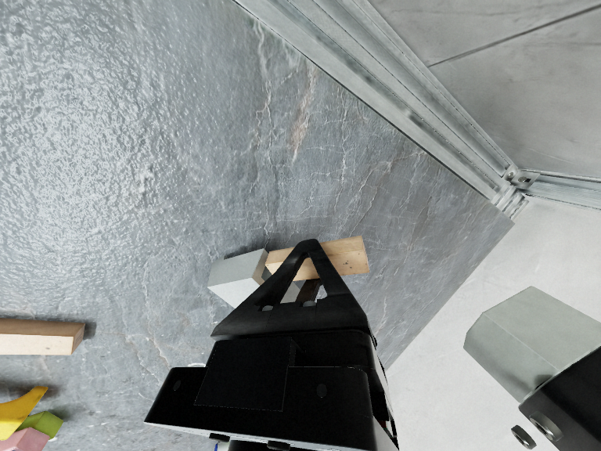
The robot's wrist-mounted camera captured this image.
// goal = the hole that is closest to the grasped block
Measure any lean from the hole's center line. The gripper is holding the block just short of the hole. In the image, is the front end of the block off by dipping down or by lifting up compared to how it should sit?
up
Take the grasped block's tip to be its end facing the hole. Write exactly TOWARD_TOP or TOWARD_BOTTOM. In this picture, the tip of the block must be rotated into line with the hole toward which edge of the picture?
TOWARD_BOTTOM
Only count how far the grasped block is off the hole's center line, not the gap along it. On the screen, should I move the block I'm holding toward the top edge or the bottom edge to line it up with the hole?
bottom
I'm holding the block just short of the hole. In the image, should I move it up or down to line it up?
down
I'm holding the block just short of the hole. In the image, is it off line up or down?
up
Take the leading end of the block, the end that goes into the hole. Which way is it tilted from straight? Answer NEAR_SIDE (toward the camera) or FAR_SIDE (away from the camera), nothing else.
NEAR_SIDE
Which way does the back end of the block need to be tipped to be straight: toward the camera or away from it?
The back end needs to be tipped toward the camera.
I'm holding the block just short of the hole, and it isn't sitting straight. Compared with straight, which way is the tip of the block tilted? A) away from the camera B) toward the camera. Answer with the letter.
B
